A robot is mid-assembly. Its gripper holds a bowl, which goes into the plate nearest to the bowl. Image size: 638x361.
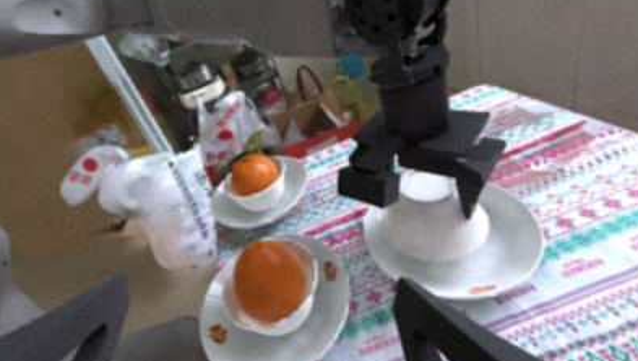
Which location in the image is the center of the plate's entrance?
(441, 224)
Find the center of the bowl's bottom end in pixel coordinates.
(431, 220)
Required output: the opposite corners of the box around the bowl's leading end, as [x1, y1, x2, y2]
[381, 188, 488, 261]
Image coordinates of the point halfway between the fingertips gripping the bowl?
(426, 204)
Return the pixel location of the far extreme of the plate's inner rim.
(434, 175)
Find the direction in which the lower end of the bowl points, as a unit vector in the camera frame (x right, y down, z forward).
[0.33, 0.82, 0.47]
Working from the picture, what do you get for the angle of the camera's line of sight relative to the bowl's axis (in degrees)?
43
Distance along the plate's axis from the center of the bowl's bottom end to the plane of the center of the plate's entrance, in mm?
Hard to tell at this size: probably 0 to 12 mm. A closer look would help.
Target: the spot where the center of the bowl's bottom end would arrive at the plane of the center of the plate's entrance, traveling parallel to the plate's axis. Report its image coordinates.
(431, 223)
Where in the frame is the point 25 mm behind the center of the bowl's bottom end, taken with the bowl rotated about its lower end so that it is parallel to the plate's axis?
(428, 205)
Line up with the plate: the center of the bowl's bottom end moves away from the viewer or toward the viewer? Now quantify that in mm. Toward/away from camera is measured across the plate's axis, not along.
Can't tell exactly from this view: probably between 10.0 mm toward and 0.0 mm. I'd look again from closer, or from another side.
